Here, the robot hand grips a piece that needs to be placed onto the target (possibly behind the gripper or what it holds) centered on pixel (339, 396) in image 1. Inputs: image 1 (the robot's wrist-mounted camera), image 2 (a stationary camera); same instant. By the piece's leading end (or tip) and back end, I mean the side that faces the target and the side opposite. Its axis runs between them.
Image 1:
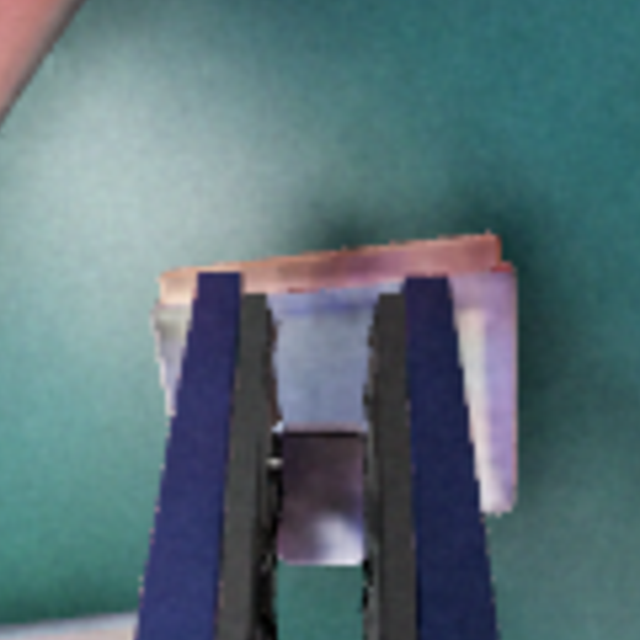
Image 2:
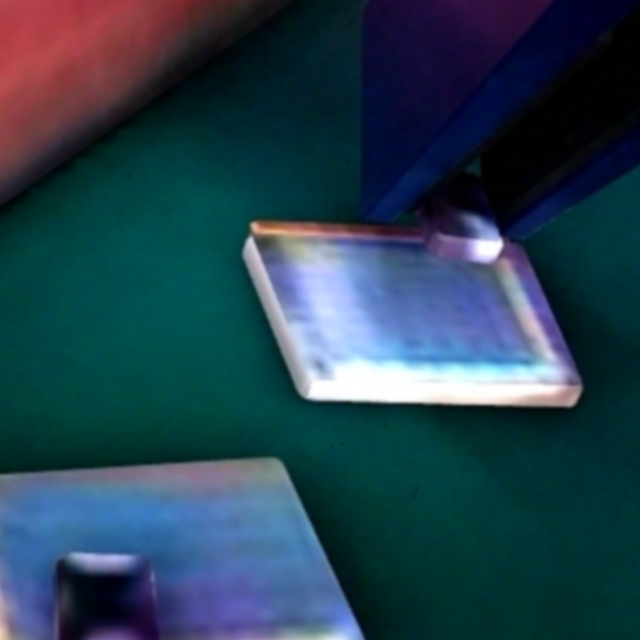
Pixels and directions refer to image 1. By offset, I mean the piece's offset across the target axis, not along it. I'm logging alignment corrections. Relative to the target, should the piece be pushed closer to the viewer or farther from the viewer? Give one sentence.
It should be pushed closer to the viewer.
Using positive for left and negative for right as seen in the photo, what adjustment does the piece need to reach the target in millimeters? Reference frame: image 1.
-1.7 mm
